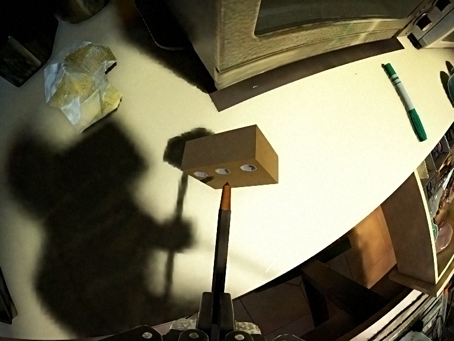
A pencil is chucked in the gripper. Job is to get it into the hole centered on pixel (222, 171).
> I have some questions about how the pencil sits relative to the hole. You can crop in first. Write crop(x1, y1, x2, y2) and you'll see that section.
crop(180, 130, 280, 230)
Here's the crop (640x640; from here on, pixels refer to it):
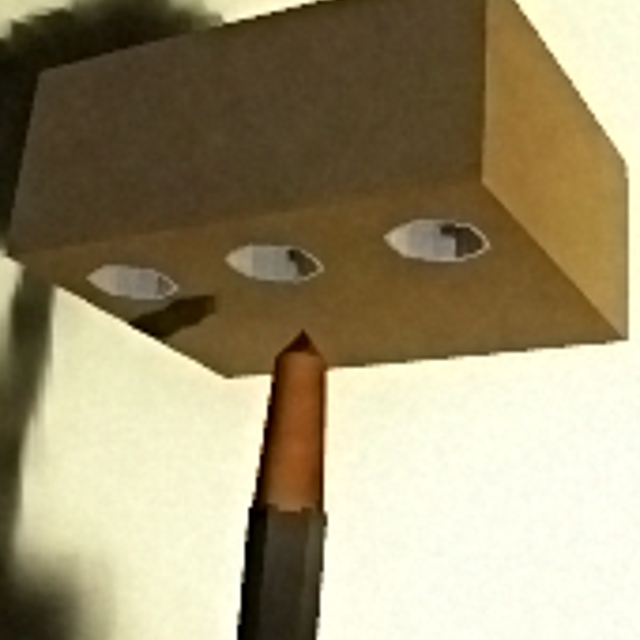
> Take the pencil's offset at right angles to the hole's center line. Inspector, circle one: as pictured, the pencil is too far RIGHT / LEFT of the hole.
Right
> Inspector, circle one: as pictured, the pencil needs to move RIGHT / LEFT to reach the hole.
Left
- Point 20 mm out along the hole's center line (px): [255, 445]
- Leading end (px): [303, 330]
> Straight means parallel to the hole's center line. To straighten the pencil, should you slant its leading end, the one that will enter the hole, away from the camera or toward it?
away
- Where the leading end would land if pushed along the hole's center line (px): [311, 246]
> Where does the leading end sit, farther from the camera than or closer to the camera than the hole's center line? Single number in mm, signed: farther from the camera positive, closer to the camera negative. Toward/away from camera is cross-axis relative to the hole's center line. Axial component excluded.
-5.9
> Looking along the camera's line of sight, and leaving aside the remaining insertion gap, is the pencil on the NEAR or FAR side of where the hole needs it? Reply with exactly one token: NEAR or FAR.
NEAR
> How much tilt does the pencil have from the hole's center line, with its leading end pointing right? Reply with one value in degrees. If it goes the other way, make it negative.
0
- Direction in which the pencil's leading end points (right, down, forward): [0.08, -0.95, 0.30]
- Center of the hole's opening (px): [274, 263]
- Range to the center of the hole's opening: 13.8 cm
